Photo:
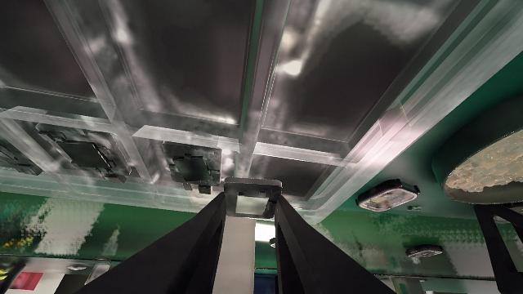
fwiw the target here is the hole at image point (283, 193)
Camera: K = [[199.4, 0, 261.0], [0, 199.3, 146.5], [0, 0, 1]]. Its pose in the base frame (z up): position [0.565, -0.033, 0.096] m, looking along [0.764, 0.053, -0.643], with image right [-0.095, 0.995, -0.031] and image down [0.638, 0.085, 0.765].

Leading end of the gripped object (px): [251, 197]
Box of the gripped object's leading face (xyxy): [224, 176, 282, 214]
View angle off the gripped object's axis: 61°
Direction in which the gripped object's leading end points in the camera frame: [0.02, -0.72, 0.69]
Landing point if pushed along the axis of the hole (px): [251, 191]
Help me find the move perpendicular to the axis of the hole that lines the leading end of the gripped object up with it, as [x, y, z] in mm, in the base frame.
[-0.7, 18.3, 0.0]
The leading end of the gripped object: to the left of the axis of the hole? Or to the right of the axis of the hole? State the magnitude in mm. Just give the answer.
Left, 18 mm
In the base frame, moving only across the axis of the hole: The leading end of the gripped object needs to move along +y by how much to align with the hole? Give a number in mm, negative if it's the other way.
+18
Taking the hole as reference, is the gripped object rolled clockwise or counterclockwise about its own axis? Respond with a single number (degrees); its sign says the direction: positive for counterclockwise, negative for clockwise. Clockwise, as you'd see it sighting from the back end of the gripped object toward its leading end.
+6
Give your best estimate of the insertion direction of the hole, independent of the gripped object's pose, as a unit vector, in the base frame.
[0.00, 0.00, -1.00]
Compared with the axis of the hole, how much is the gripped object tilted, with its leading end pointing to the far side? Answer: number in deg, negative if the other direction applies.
+4
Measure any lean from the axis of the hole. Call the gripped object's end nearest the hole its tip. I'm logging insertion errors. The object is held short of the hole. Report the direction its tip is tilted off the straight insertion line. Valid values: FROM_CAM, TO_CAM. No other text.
FROM_CAM
